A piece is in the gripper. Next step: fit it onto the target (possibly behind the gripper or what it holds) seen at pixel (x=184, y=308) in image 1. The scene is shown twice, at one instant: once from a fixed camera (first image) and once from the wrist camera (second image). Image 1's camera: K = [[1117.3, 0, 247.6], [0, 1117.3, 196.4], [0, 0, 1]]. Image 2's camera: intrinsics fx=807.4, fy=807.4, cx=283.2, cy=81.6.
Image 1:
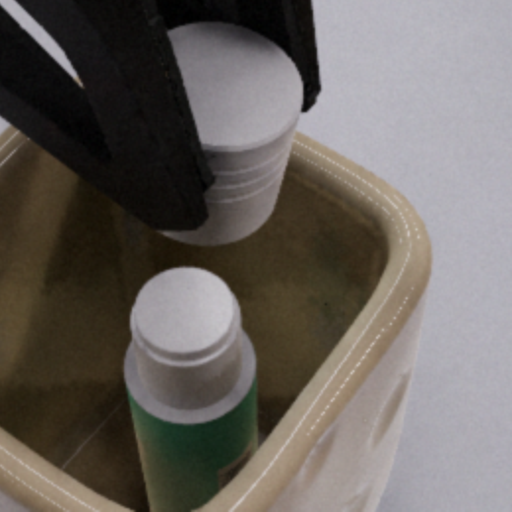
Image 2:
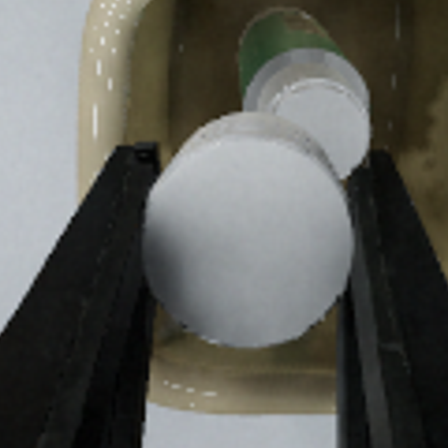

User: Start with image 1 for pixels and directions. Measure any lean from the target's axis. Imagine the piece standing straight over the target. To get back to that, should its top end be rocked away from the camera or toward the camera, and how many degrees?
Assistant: Away from the camera, 2.4 degrees.
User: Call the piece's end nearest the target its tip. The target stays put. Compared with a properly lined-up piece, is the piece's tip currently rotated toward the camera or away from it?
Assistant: The tip is rotated 2.4° away from the camera.
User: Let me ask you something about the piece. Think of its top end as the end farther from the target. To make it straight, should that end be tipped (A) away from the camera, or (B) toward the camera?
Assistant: A
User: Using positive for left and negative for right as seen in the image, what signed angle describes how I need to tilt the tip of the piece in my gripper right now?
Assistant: -7.8°
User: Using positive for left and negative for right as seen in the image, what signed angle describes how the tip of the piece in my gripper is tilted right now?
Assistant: 7.8°
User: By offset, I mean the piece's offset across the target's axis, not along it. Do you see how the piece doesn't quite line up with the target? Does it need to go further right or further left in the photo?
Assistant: It needs to go further left.
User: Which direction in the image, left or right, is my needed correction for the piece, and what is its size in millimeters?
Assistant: Left, 5 mm
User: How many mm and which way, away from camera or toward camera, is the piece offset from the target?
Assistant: 11 mm away from the camera.
